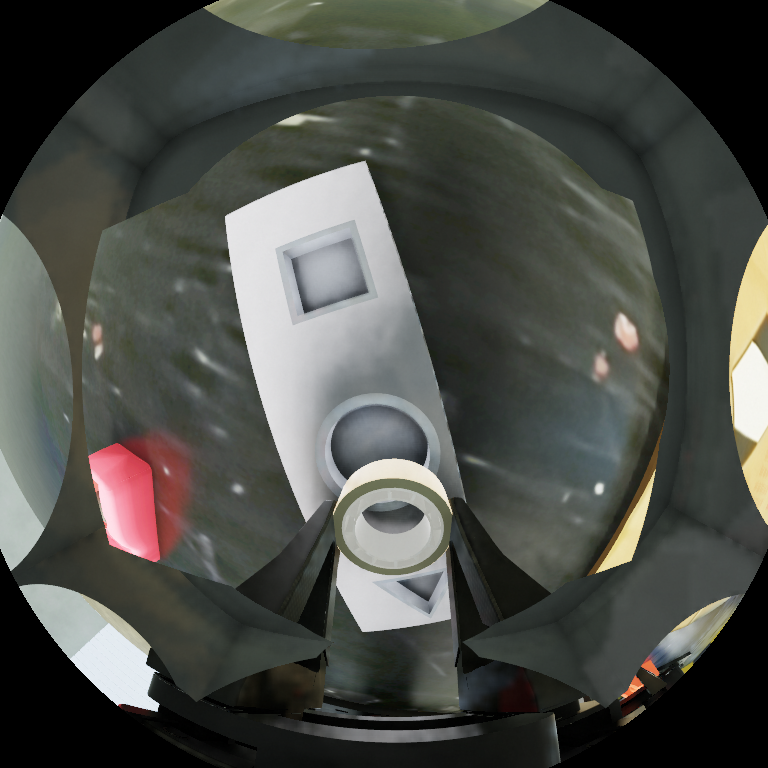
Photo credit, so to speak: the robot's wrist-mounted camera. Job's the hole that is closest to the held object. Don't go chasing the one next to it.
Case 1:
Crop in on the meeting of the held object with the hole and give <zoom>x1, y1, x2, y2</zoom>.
<zoom>230, 320, 540, 630</zoom>
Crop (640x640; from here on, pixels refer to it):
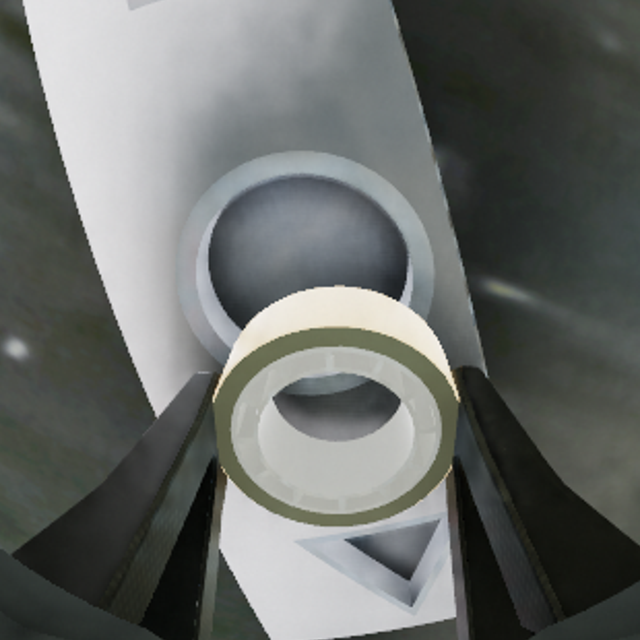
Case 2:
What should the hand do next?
Shift the held object 9.4 mm left and 17.1 mm towards the camera. Then push it straight in.
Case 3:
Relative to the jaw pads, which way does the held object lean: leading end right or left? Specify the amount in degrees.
right, 0.3°
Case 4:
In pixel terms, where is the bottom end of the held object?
(337, 387)
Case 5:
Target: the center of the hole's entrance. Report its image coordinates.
(302, 281)
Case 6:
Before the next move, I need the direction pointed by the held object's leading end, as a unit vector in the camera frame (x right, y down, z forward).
[0.04, -0.09, 1.00]
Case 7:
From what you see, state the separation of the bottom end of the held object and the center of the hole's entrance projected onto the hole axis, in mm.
9.8 mm
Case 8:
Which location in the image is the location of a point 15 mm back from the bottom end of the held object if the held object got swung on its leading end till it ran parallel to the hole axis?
(334, 430)
